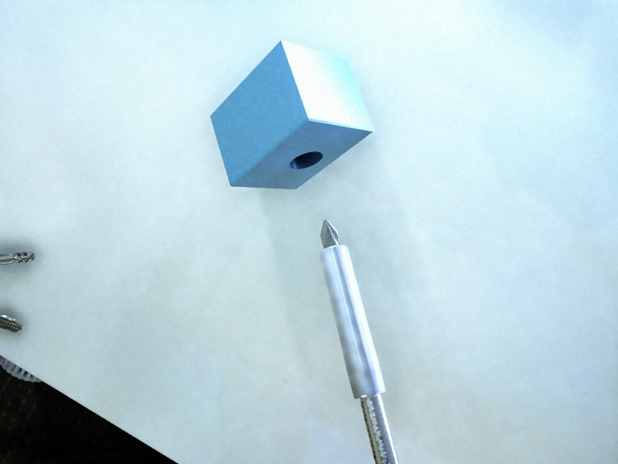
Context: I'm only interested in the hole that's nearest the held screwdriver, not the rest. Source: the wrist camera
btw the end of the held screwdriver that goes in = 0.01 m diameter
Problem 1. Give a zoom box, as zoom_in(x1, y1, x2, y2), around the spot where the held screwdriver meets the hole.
zoom_in(190, 130, 400, 340)
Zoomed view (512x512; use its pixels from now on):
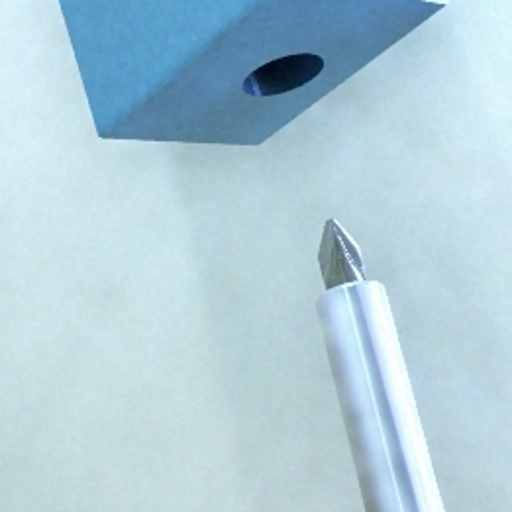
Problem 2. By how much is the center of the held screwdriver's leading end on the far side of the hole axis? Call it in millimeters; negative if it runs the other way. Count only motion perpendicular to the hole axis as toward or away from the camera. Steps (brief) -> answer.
Leading end at [330, 219], hole at [283, 75]
Gap along the axis ≈ 22.3 mm
Pushed straight in, it lands at [283, 81]
Its miss has a component of 5.7 px to the far side
Scale that way ≈ 2.73 px/mm
Offset = 5.7 / 2.73 = 2.1 mm
So: 2.1
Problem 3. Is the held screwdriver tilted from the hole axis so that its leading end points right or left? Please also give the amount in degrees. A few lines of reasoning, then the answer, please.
Leading end at [330, 219]
30 mm back along its center line: [382, 423]
If it were straight, that would be at [398, 420]
The difference has a component of 16.3 px left
At about 7.4 px/mm, that's 16.3 / 7.4 = 2.2 mm
Its rear end leans asin(2.2 / 30) = 4° that way, so its leading end points right
So: Right, 4 deg
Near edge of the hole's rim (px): [277, 58]
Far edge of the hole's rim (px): [288, 91]
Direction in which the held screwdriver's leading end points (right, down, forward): [-0.22, -0.92, 0.31]
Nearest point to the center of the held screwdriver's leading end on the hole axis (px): [330, 214]
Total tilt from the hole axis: 5 deg
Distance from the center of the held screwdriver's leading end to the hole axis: 2.1 mm
